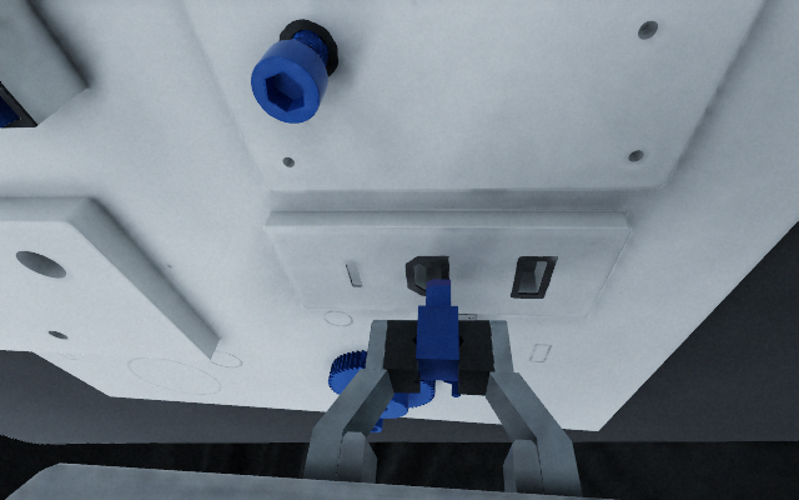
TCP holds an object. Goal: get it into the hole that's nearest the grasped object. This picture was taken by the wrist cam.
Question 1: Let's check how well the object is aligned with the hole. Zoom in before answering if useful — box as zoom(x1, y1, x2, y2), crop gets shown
zoom(360, 240, 550, 430)
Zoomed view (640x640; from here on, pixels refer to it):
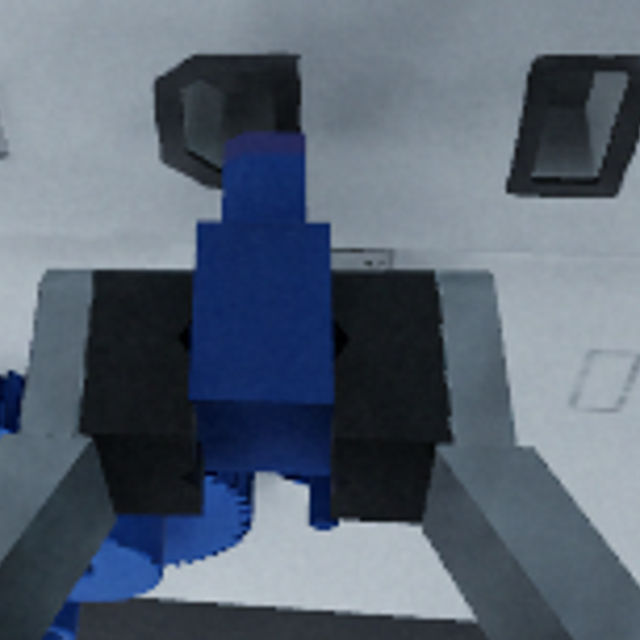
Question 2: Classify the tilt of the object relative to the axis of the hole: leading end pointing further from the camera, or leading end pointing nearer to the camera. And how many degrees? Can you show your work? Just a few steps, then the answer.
If it were straight, the object would be seen about 55° from end-on
It's seen about 62° from end-on
Its tail end leans 62 - 55 = 7° further from the camera, so its leading end points nearer to the camera
Answer: Nearer, 7°
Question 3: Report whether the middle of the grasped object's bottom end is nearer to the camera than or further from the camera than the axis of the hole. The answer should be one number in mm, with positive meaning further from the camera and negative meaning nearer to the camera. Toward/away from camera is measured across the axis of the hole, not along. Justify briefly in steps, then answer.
Leading end at (266, 173), hole at (228, 125)
Gap along the axis ≈ 9.4 mm
Pushed straight in, it lands at (268, 100)
Its miss has a component of 26.3 px nearer to the camera
Scale that way ≈ 5.73 px/mm
Offset = 26.3 / 5.73 = 4.6 mm
Answer: -4.6
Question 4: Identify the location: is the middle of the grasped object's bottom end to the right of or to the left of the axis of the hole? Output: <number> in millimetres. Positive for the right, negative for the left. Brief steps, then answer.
Leading end at (266, 173), hole at (228, 125)
Gap along the axis ≈ 9.4 mm
Pushed straight in, it lands at (268, 100)
Its miss has a component of 38.8 px to the right
Scale that way ≈ 9.33 px/mm
Offset = 38.8 / 9.33 = 4.2 mm
Answer: 4.2
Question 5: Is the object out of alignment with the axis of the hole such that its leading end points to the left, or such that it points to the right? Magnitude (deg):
Left, 1°
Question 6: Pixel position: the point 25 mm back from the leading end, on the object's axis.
(263, 420)
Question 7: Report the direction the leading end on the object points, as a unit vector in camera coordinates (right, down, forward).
[0.07, -0.83, 0.56]
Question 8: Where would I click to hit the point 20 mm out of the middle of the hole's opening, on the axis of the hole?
(219, 287)
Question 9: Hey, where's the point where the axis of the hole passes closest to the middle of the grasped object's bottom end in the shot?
(224, 197)
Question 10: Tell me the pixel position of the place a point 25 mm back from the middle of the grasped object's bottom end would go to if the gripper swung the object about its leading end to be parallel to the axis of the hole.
(258, 407)
